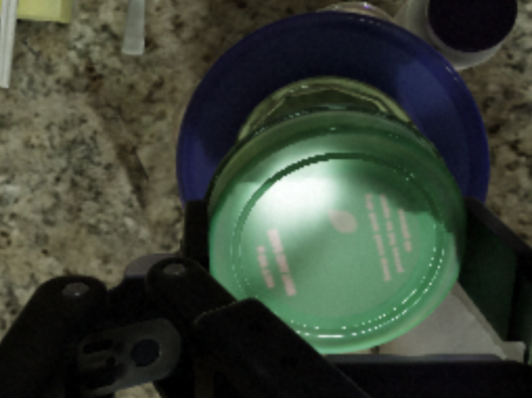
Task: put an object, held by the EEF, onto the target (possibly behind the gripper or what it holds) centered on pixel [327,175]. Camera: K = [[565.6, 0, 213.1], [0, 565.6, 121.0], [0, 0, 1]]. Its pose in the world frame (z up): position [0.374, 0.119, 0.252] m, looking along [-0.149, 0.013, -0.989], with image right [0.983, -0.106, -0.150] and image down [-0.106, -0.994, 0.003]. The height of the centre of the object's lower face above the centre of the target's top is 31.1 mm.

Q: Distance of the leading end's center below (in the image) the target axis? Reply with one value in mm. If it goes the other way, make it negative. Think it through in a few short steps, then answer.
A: Leading end at (327, 222), target at (327, 175)
Gap along the axis ≈ 31.1 mm
Pushed straight on, it lands at (322, 206)
Its miss has a component of 30.9 px down in the image
Scale that way ≈ 2.93 px/mm
Offset = 30.9 / 2.93 = 10.5 mm
=> 10.5

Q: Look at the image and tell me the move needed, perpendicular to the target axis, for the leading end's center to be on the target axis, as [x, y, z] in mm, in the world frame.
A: [2.6, 10.3, 0.0]

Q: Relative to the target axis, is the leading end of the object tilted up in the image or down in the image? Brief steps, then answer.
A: Leading end at (327, 222)
10 mm back along its center line: (334, 241)
If it were straight, that would be at (329, 229)
The difference has a component of 12.3 px down in the image
At about 3.7 px/mm, that's 12.3 / 3.7 = 3.3 mm
Its rear end leans asin(3.3 / 10) = 19° that way, so its leading end points up in the image
=> Up

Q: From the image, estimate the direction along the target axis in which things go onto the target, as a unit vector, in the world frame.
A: [0.00, 0.00, -1.00]

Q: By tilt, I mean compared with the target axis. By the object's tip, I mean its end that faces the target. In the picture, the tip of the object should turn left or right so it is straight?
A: right

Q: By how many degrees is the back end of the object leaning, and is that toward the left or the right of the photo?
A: 8°, toward the right.
